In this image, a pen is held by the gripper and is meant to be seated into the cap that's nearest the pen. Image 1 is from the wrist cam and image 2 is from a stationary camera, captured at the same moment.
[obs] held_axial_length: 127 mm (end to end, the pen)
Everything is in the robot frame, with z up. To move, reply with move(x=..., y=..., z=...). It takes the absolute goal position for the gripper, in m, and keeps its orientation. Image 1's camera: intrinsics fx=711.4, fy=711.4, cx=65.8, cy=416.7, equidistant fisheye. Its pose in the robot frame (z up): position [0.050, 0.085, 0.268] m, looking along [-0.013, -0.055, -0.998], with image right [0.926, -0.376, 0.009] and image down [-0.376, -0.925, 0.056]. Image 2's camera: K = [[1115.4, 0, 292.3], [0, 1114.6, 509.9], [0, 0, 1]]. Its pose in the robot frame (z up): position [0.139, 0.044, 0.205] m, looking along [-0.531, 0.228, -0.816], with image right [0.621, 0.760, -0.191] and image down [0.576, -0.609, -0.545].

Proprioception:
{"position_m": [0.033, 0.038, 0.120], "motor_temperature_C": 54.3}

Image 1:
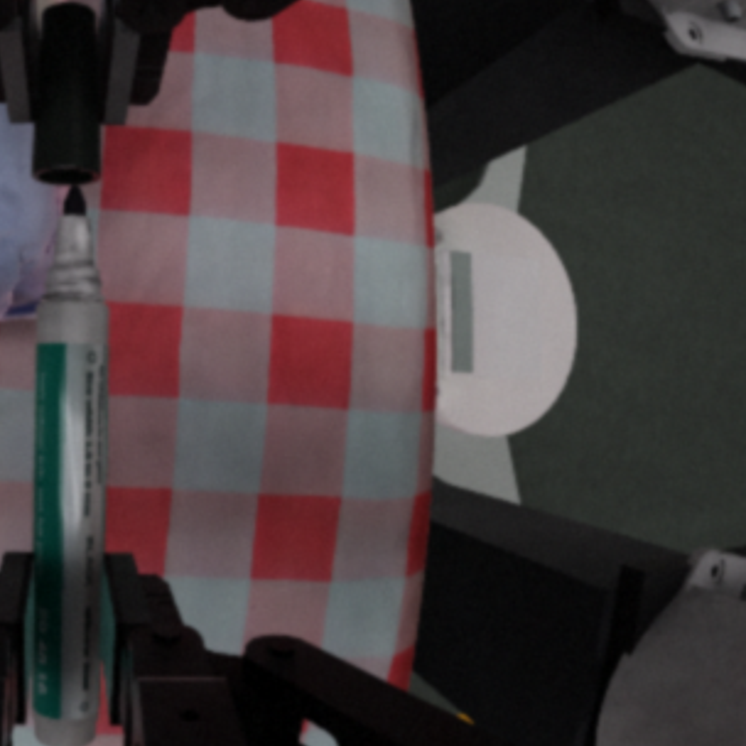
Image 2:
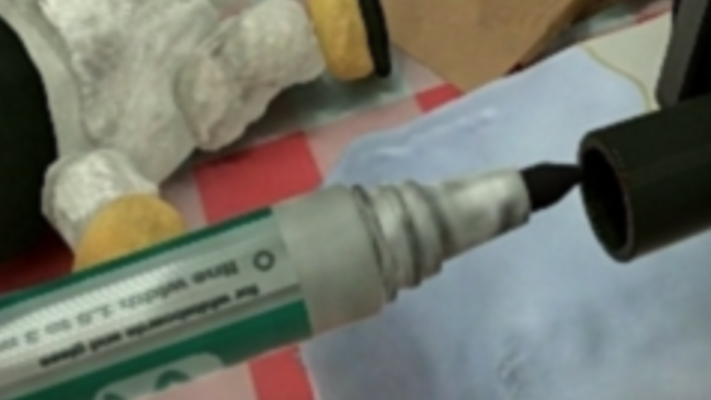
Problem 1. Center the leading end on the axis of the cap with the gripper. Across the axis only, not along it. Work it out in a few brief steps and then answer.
Now at [0.033, 0.038, 0.120]
Move by [-0.002, 0.001, -0.007]
x: 0.033 - 0.002 = 0.031
y: 0.038 + 0.001 = 0.039
z: 0.120 - 0.007 = 0.113
=> move(x=0.031, y=0.039, z=0.113)
